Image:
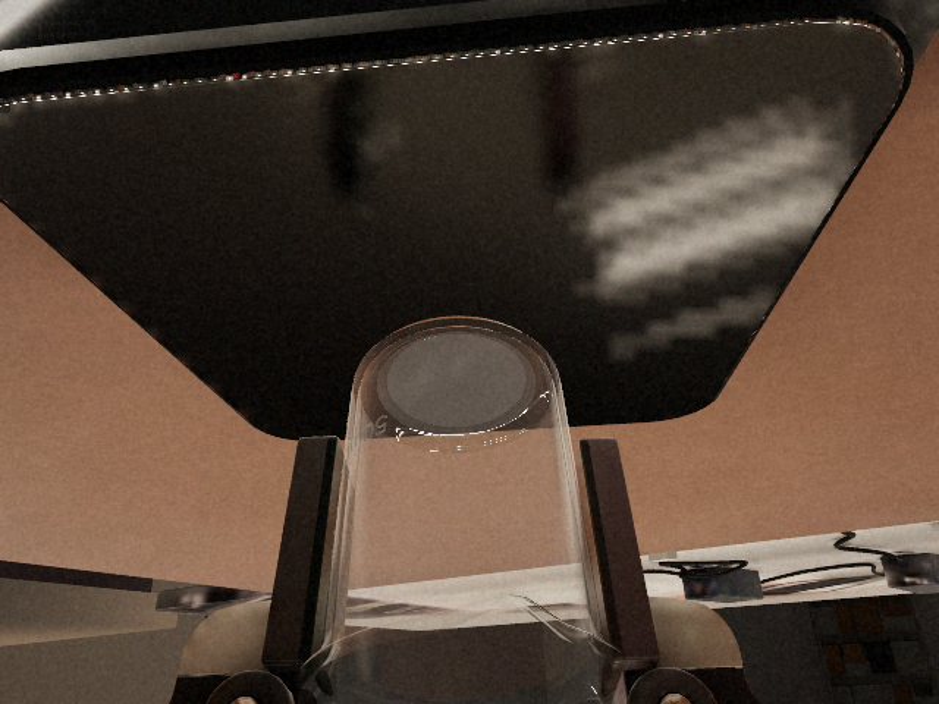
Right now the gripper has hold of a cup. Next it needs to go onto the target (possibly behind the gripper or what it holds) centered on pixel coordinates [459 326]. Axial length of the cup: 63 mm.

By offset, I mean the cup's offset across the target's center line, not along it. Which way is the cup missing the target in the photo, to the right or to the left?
It's missing it to the left.

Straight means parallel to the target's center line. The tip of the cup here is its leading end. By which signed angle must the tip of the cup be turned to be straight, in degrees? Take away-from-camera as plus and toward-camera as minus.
-18°

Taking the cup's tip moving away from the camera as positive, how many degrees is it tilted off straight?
18°

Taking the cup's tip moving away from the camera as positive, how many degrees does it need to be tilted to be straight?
-18°
